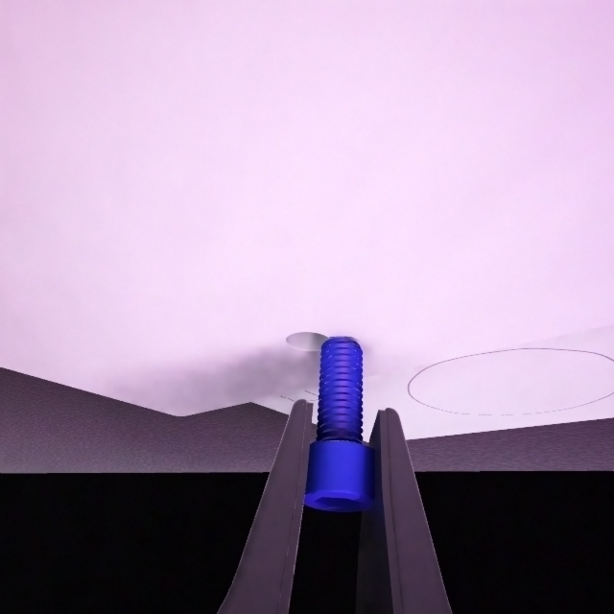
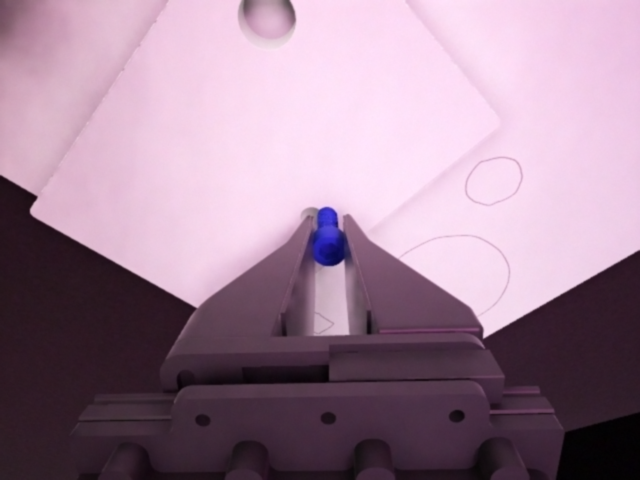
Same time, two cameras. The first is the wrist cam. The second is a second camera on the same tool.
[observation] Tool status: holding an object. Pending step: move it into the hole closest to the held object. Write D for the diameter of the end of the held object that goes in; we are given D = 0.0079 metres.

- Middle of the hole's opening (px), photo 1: [308, 342]
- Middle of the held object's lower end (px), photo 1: [341, 348]
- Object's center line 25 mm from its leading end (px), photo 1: [338, 484]
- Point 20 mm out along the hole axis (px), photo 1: [301, 448]
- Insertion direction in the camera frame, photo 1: [0.06, -0.88, 0.47]
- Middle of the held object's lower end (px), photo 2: [327, 215]
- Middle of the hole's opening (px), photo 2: [311, 216]
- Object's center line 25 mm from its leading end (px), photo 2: [329, 247]
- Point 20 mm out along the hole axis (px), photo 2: [312, 247]
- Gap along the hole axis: 1.3 mm
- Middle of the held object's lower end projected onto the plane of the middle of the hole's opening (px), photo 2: [327, 213]
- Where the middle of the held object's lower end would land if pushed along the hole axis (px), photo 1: [342, 342]
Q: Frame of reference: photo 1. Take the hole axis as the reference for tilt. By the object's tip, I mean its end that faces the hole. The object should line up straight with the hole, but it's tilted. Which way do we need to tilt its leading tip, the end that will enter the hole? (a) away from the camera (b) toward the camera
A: b
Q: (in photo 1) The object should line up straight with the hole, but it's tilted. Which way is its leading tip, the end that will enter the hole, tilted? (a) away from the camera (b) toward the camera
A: a
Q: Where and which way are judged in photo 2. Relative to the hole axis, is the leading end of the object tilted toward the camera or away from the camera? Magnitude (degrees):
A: Away, 8 deg
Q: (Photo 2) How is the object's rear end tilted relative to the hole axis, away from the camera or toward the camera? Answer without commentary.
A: Toward
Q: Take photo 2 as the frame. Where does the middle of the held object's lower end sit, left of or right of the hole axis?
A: Right
